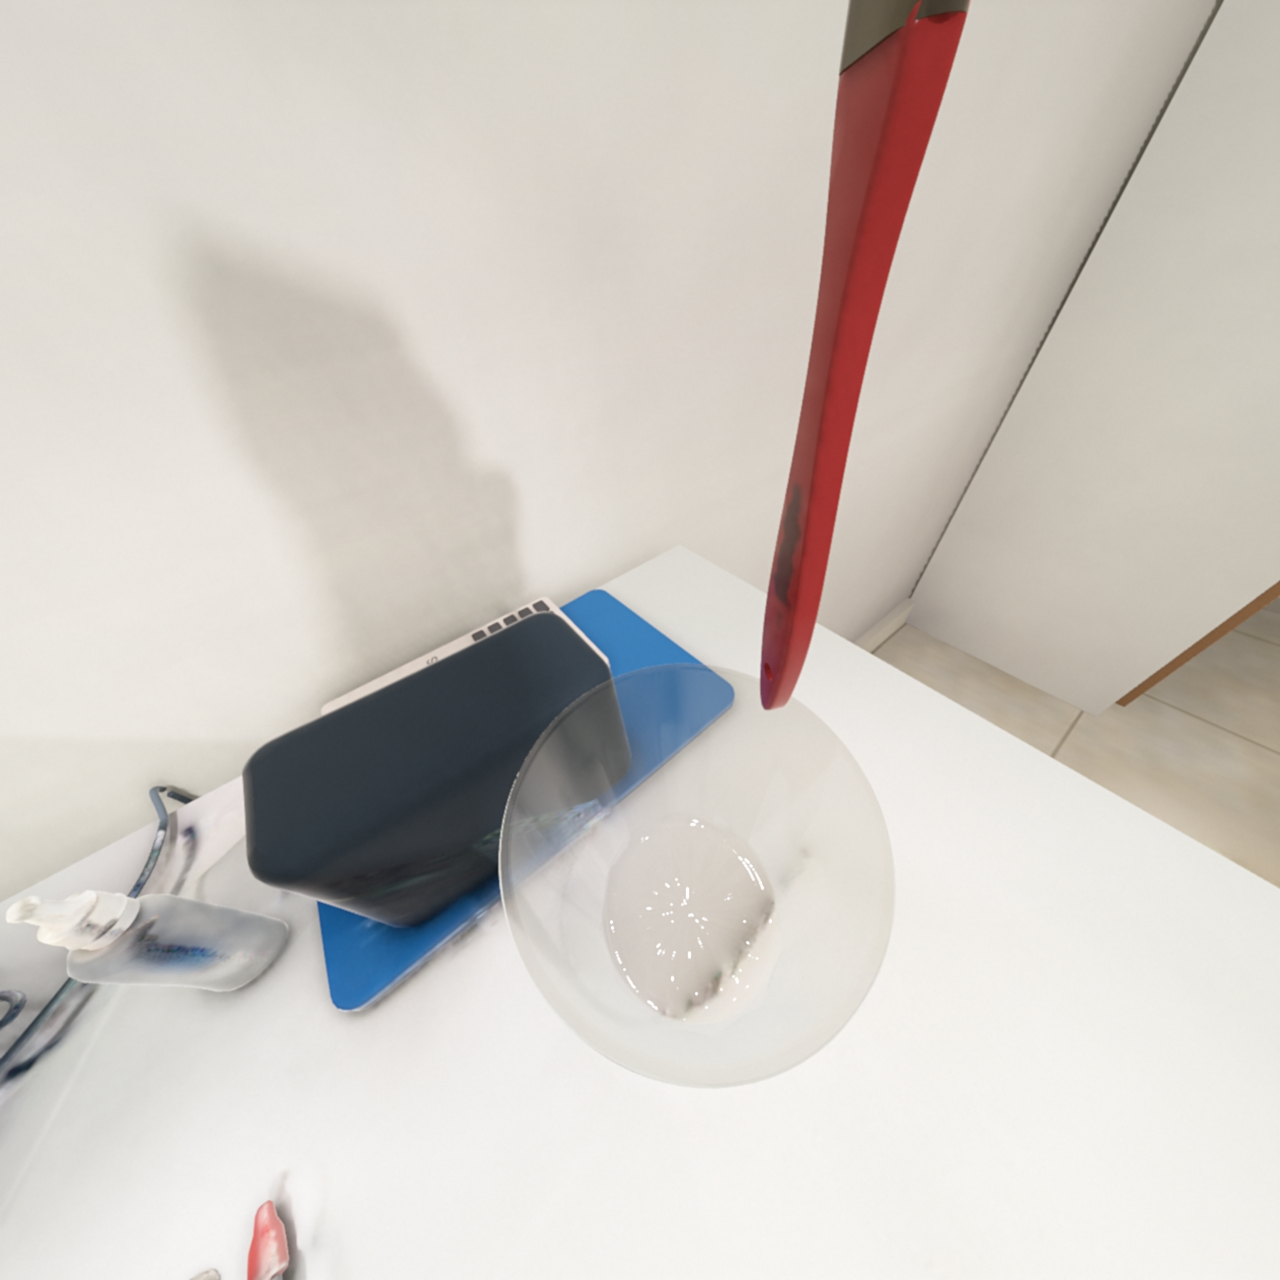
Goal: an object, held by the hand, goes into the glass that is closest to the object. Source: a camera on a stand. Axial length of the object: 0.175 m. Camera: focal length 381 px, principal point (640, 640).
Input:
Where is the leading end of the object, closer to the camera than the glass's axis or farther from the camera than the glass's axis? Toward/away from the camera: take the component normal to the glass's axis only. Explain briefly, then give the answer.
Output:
Lower end at (771, 706), glass at (684, 802)
Gap along the axis ≈ 1.1 mm
Pushed straight in, it lands at (770, 708)
Its miss has a component of 109.6 px farther from the camera
Scale that way ≈ 3.72 px/mm
Offset = 109.6 / 3.72 = 29.5 mm
Answer: farther
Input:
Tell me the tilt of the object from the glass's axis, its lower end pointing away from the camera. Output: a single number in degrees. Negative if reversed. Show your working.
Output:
If it were straight, the object would be seen about 36° from end-on
It's seen about 37° from end-on
Its rear end leans 37 - 36 = 1° farther from the camera, so its lower end points closer to the camera
Answer: -1
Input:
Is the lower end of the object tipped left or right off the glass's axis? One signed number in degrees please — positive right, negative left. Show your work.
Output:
Lower end at (771, 706)
50 mm back along its center line: (804, 530)
If it were straight, that would be at (815, 534)
The difference has a component of 10.9 px left
At about 6.38 px/mm, that's 10.9 / 6.38 = 1.7 mm
Its rear end leans asin(1.7 / 50) = 2° that way, so its lower end points right
Answer: 2
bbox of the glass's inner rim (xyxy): [508, 668, 883, 1064]
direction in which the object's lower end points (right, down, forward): [0.12, 0.72, 0.68]
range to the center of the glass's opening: 9.3 cm
